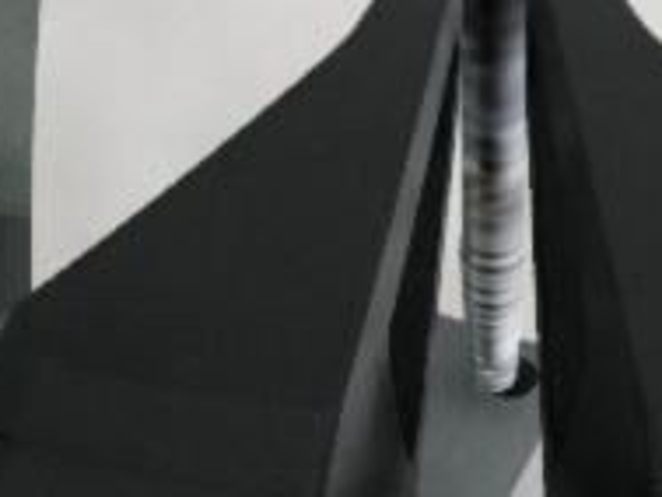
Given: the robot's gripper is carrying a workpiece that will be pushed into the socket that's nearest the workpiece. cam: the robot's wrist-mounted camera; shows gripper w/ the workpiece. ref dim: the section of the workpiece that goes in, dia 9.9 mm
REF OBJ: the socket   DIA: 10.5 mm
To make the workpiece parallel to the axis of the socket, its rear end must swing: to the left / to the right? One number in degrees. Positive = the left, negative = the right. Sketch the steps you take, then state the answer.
Leading end at (492, 377)
50 mm back along its center line: (493, 236)
If it were straight, that would be at (484, 227)
The difference has a component of 9.3 px to the right
At about 6.56 px/mm, that's 9.3 / 6.56 = 1.4 mm
Its rear end leans asin(1.4 / 50) = 2° that way, so its leading end points to the left
Answer: 2
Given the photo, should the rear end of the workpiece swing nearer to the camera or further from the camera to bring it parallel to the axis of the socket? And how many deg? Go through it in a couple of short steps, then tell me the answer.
If it were straight, the workpiece would be seen about 30° from end-on
It's seen about 28° from end-on
Its rear end leans 30 - 28 = 2° nearer to the camera, so its leading end points further from the camera
Answer: 2° further
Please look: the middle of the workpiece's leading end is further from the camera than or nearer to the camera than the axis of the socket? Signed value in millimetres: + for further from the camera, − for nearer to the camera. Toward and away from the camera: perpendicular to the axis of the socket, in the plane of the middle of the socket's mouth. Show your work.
Leading end at (492, 377), socket at (511, 376)
Gap along the axis ≈ 9.0 mm
Pushed straight in, it lands at (493, 398)
Its miss has a component of 20.9 px nearer to the camera
Scale that way ≈ 3.99 px/mm
Offset = 20.9 / 3.99 = 5.2 mm
Answer: -5.2
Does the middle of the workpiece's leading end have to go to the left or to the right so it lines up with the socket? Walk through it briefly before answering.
Leading end at (492, 377), socket at (511, 376)
Gap along the axis ≈ 9.0 mm
Pushed straight in, it lands at (493, 398)
Its miss has a component of 18.6 px to the left
Scale that way ≈ 5.2 px/mm
Offset = 18.6 / 5.2 = 3.6 mm
Answer: Right
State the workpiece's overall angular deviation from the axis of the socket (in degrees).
3
